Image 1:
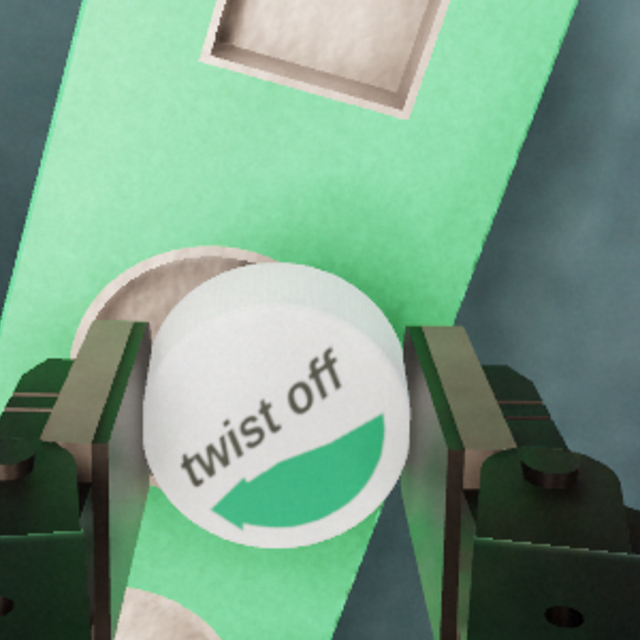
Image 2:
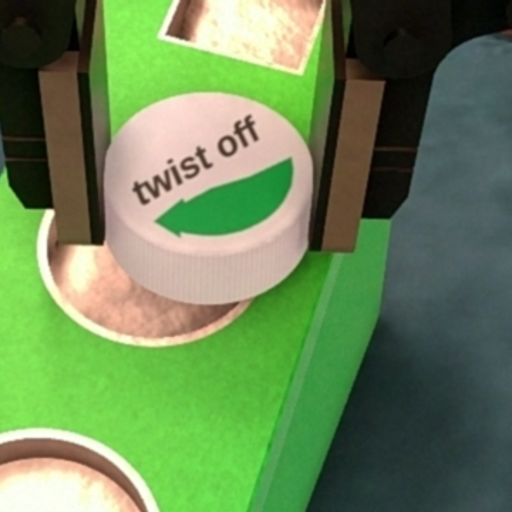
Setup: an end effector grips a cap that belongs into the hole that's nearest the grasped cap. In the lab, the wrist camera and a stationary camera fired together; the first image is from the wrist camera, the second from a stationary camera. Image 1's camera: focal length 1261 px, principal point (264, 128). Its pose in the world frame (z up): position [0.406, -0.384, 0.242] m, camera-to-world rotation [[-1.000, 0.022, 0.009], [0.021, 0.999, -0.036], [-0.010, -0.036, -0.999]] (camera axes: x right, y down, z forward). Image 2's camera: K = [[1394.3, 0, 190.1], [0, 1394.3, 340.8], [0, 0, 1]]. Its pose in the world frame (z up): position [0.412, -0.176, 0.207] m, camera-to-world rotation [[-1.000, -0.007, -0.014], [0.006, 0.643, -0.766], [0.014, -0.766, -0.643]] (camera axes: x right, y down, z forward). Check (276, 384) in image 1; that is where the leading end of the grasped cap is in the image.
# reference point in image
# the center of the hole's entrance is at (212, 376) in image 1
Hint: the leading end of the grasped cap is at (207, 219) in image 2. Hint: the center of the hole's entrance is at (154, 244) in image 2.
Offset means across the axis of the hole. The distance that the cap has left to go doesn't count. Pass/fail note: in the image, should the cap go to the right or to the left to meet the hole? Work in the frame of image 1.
To the left
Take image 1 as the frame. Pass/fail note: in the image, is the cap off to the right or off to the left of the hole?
Off to the right
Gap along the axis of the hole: 5 mm
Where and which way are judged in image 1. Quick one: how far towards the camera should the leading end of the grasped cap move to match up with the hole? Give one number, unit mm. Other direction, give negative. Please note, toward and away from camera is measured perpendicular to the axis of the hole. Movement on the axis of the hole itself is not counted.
-2
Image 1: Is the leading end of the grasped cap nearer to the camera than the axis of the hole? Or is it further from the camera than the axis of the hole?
Nearer
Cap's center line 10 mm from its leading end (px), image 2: (208, 178)
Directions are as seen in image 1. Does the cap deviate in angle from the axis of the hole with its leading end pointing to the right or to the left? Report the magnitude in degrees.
1° right
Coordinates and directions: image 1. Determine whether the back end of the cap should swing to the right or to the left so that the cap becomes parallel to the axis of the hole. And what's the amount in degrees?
1° right
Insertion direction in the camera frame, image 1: [0.00, -0.33, 0.95]
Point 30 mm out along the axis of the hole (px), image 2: (152, 128)
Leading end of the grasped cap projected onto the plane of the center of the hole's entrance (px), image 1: (276, 364)
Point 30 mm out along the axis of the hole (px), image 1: (201, 518)
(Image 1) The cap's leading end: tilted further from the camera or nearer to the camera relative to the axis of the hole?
Further
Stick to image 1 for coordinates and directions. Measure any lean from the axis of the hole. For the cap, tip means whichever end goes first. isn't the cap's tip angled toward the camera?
no
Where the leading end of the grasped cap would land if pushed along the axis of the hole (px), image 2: (206, 236)
